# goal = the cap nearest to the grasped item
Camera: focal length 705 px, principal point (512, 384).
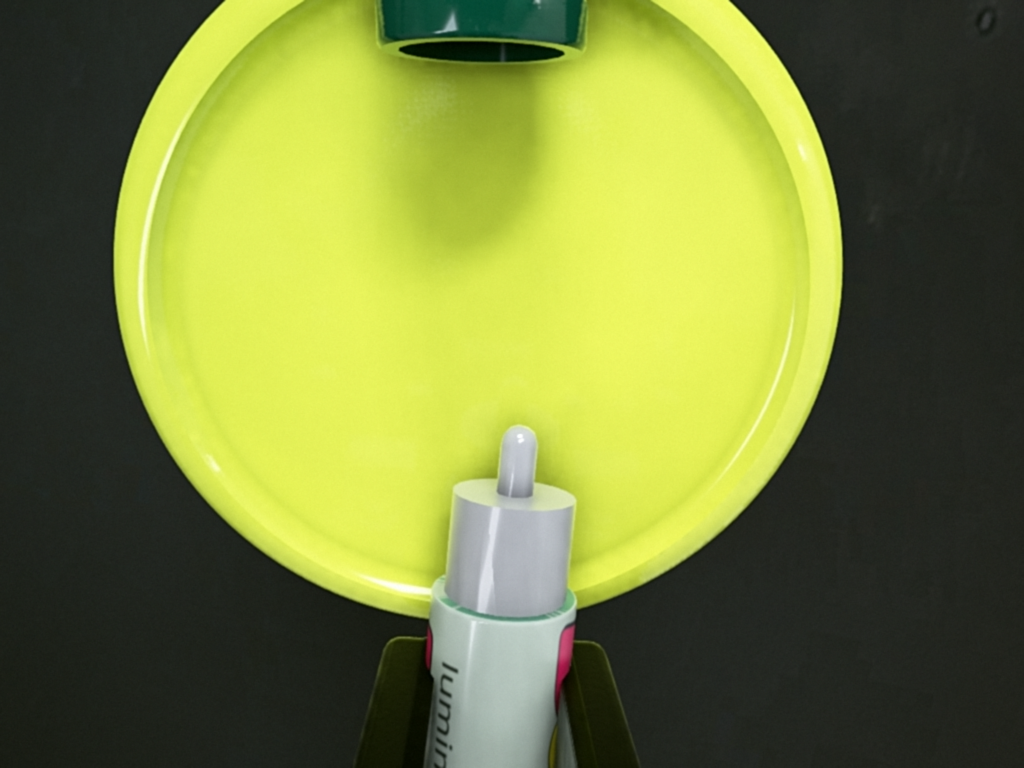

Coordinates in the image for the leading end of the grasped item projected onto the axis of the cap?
(480, 430)
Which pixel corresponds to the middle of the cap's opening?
(482, 52)
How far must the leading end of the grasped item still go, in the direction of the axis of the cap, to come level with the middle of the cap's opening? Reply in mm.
36.6 mm
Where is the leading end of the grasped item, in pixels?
(521, 425)
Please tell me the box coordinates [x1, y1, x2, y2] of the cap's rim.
[398, 40, 565, 62]
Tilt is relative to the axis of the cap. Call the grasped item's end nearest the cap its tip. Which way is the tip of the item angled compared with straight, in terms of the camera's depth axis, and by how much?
Away from the camera, 14°
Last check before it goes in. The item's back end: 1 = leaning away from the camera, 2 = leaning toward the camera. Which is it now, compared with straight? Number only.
2
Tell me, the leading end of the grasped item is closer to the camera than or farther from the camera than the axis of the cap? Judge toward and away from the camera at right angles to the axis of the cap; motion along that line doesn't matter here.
Farther
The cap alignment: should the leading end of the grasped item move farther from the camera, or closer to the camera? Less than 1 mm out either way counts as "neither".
Closer
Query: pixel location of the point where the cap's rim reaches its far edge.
(484, 62)
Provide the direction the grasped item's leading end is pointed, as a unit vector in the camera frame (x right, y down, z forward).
[0.09, -0.99, -0.09]
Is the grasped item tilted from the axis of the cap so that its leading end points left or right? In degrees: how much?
Right, 4 degrees
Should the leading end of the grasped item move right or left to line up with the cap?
Left
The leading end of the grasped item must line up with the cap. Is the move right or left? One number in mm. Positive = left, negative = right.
4.3
